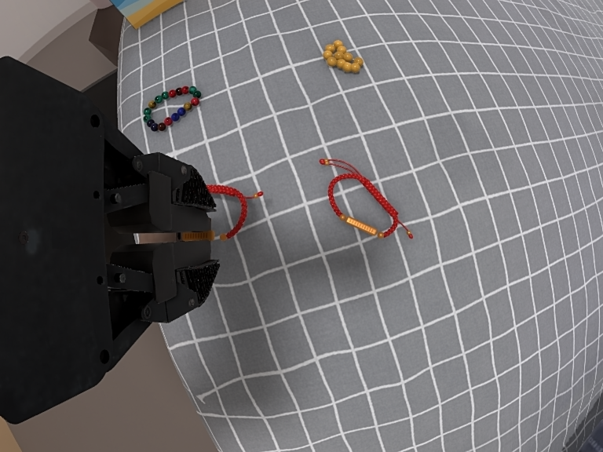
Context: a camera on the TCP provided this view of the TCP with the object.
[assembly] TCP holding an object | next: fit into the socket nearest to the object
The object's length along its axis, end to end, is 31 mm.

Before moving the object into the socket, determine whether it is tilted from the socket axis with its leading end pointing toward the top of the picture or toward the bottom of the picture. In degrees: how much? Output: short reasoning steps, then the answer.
Leading end at (183, 236)
30 mm back along its center line: (213, 235)
If it were straight, that would be at (220, 235)
The difference has a component of 0.4 px toward the top of the picture
At about 1.4 px/mm, that's 0.4 / 1.4 = 0.3 mm
Its rear end leans asin(0.3 / 30) = 1° that way, so its leading end points toward the bottom of the picture
Final answer: 1 deg down
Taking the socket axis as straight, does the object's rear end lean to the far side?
no
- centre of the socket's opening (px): (179, 234)
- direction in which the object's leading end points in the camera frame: [-0.93, 0.04, 0.36]
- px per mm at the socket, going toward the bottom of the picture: 1.3
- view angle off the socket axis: 64 deg
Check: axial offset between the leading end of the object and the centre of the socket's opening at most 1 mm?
no
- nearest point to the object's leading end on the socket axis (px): (184, 234)
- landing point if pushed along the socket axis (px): (178, 236)
